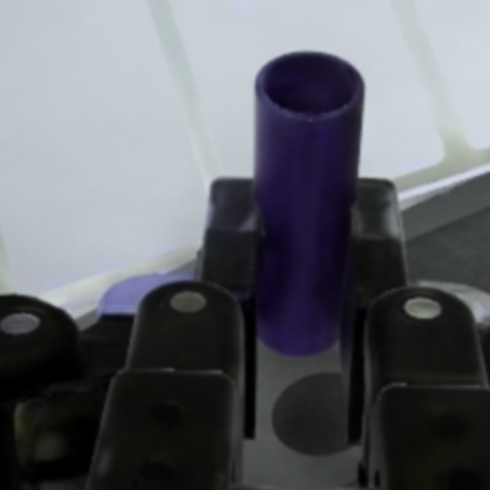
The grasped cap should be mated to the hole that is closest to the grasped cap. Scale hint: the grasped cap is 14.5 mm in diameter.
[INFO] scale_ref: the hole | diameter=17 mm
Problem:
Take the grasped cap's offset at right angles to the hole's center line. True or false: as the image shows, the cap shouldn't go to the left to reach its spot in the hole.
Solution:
True
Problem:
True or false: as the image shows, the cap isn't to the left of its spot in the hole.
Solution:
False
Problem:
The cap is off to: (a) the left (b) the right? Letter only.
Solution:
a
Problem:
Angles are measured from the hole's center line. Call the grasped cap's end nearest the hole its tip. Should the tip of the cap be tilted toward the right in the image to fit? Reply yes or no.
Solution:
yes
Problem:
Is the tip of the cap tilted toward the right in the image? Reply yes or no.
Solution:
no
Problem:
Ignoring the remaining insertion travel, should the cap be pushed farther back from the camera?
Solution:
No.
